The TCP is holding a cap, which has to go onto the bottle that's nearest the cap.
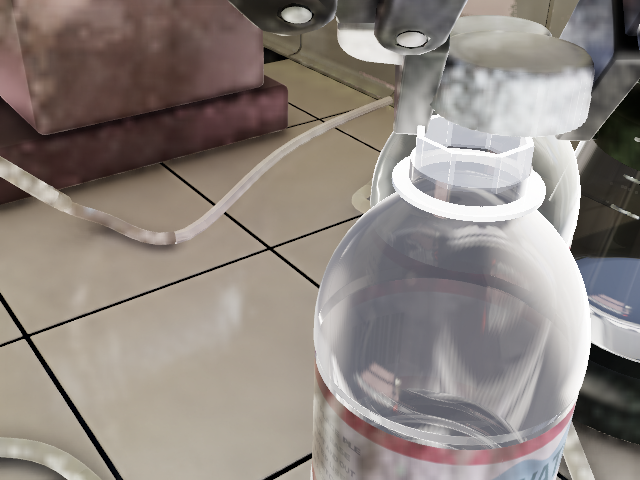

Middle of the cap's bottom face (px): [506, 107]
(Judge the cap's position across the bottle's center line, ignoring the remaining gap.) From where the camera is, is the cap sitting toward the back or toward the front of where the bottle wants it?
front
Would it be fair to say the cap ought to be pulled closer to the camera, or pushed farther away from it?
pushed
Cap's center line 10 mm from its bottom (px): [514, 57]
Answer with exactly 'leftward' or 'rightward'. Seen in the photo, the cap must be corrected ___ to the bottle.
leftward
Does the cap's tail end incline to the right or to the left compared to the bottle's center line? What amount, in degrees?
0 degrees
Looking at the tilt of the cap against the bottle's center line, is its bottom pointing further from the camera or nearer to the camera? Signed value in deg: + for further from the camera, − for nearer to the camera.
0
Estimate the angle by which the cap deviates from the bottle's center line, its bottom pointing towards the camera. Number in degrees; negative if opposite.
0
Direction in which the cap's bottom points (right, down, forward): [-0.02, 0.86, 0.51]
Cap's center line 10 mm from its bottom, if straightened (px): [514, 57]
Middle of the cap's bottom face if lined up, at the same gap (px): [478, 99]
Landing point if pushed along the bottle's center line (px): [501, 140]
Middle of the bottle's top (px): [474, 132]
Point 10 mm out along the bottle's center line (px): [480, 84]
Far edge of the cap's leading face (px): [509, 83]
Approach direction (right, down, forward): [-0.02, 0.85, 0.52]
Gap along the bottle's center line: 6.9 mm
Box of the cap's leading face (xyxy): [429, 82, 586, 138]
